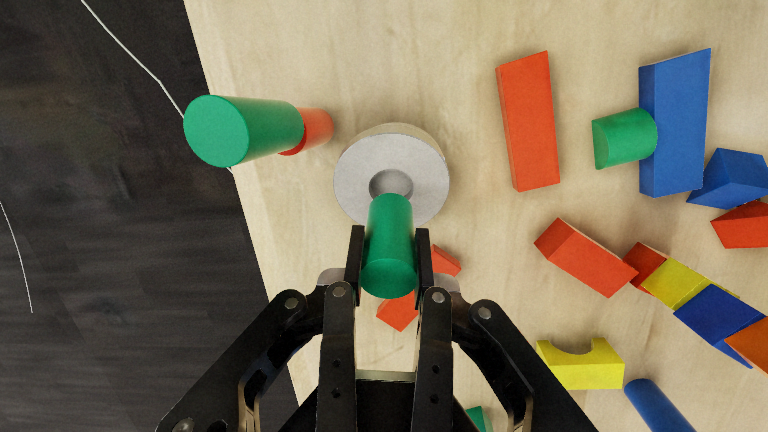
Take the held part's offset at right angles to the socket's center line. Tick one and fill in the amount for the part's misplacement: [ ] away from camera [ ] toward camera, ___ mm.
Away from camera, 4 mm

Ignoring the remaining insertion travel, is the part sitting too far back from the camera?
Yes.

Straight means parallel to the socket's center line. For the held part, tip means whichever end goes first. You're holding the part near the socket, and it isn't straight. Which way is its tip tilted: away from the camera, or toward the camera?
away

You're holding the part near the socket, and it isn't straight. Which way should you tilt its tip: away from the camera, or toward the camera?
toward
